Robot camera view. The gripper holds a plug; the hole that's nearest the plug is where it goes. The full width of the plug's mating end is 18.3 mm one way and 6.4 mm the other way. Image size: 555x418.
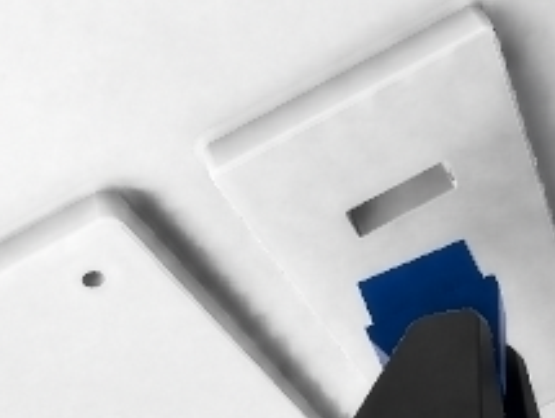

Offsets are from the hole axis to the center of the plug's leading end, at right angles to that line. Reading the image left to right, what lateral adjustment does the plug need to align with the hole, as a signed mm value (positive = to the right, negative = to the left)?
+4 mm
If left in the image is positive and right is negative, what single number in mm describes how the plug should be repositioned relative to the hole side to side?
-4 mm
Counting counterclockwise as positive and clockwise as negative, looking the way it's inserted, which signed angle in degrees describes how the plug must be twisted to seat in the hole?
5.9°
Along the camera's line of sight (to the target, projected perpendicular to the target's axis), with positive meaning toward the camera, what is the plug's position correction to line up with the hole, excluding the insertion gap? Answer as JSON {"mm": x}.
{"mm": -4}
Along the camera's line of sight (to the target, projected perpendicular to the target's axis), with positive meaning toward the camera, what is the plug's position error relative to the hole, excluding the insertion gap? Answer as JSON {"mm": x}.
{"mm": 4}
